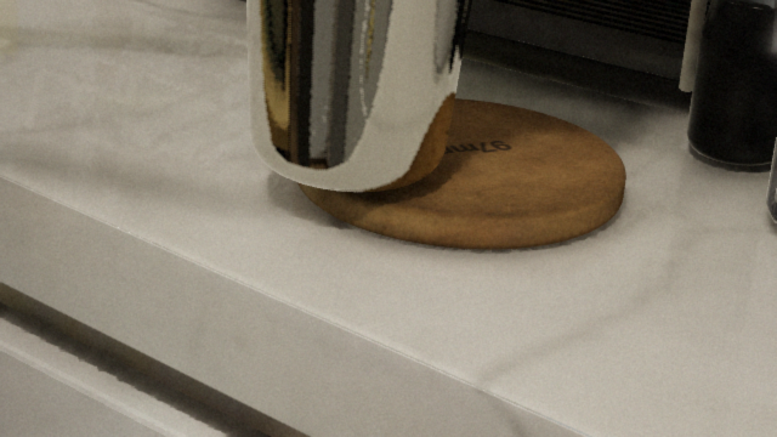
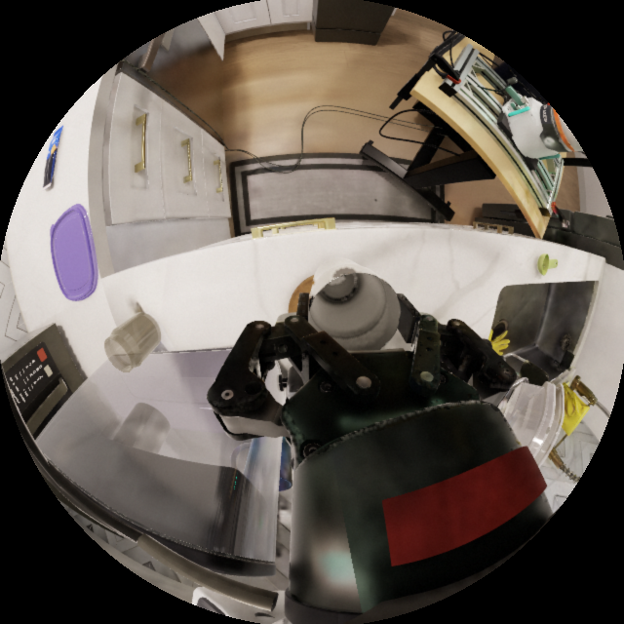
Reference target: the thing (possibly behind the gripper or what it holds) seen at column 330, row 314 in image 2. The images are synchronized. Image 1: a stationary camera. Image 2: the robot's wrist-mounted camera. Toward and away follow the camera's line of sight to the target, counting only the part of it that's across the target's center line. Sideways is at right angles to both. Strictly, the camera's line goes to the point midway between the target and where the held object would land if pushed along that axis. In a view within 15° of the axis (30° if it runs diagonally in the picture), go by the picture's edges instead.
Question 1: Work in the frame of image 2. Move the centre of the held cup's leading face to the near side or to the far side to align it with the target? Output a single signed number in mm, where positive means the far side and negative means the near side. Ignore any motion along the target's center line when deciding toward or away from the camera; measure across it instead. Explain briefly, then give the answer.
Image 2: leading end at [337, 281], target at [330, 314]
Image 1: leading end at [346, 163], target at [461, 151]
Let g be the gap along the axis, d the offset away from image 2's camera, and s the offset to the right in image 2
s ≈ 21.8 mm
In image 2 it looks -33.2 mm out along the axis: 0.42 g + 0.9 d - 0.09 s = -33.2
In image 1 it looks -6.4 mm out along the axis: 0.93 g + 0.34 d + 0.12 s = -6.4
Solving: g = 3.6 mm, d = -36.4 mm
Answer: 36.4

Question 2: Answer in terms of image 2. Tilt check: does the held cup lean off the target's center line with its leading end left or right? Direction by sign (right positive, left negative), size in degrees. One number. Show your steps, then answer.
Leading end at [337, 281]
50 mm back along its center line: [345, 296]
If it were straight, that would be at [345, 295]
The difference has a component of 0.9 px left
At about 1.11 px/mm, that's 0.9 / 1.11 = 0.8 mm
Its rear end leans asin(0.8 / 50) = 1° that way, so its leading end points right
Answer: 1

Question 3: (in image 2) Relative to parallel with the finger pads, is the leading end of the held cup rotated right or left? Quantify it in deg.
Left, 1 degree
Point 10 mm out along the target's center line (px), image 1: [463, 120]
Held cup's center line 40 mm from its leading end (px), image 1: [356, 30]
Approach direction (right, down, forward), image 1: [-0.06, 0.91, 0.40]
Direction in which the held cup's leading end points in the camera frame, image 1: [-0.08, 0.91, 0.40]
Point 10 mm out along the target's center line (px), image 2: [330, 317]
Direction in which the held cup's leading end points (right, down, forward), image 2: [-0.02, -0.40, 0.91]
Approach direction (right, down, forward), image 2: [-0.03, -0.39, 0.92]
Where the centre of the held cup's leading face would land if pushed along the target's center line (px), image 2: [337, 280]
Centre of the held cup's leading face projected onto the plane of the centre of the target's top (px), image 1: [345, 174]

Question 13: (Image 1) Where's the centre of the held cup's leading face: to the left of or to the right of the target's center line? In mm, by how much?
Left, 33.5 mm
